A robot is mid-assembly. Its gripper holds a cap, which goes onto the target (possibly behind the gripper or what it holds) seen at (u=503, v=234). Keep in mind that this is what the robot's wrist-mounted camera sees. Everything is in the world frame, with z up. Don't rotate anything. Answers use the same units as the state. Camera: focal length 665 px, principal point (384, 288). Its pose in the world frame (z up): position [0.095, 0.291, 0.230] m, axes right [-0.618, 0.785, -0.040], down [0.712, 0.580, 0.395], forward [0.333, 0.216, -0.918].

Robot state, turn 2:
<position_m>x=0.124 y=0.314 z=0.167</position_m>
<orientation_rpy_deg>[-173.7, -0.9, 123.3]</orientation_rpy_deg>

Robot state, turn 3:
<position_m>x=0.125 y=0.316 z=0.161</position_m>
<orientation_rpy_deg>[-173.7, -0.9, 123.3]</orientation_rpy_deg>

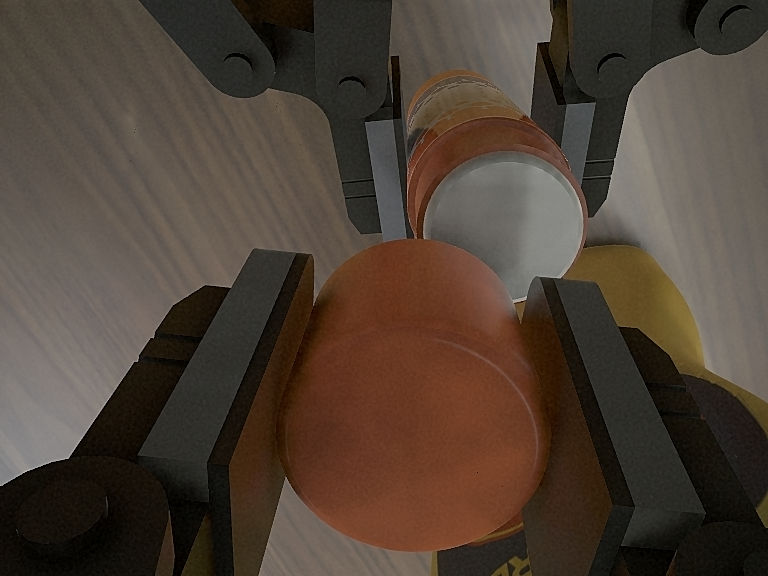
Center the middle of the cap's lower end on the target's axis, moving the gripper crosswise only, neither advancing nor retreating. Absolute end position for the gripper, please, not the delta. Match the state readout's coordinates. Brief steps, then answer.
Now at x=0.125 y=0.316 z=0.161
Move by x=-0.016 y=0.004 z=0.000
x: 0.125 - 0.016 = 0.109
y: 0.316 + 0.004 = 0.320
z: 0.161 + 0.000 = 0.161
=> x=0.109 y=0.320 z=0.161
